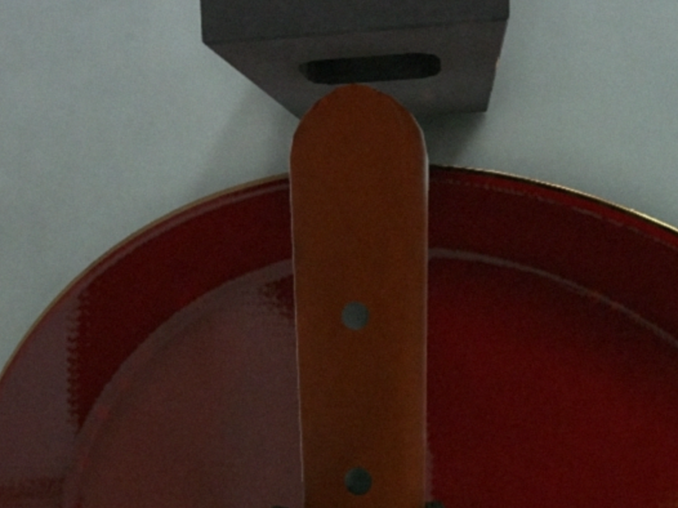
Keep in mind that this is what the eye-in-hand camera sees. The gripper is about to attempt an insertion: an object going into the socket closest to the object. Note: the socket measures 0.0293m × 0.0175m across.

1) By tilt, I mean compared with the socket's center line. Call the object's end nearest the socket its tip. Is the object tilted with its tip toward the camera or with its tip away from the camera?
It's tilted 5° with its tip away from the camera.

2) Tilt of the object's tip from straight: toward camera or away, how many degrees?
Away, 5°

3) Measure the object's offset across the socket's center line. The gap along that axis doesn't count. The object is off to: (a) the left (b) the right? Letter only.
a

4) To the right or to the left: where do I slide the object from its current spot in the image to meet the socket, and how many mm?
To the right, 2.6 mm

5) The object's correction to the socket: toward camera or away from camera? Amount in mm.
Away from camera, 7.7 mm.

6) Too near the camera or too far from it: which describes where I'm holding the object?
Too near the camera.

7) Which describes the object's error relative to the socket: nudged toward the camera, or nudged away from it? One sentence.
It's nudged toward the camera.
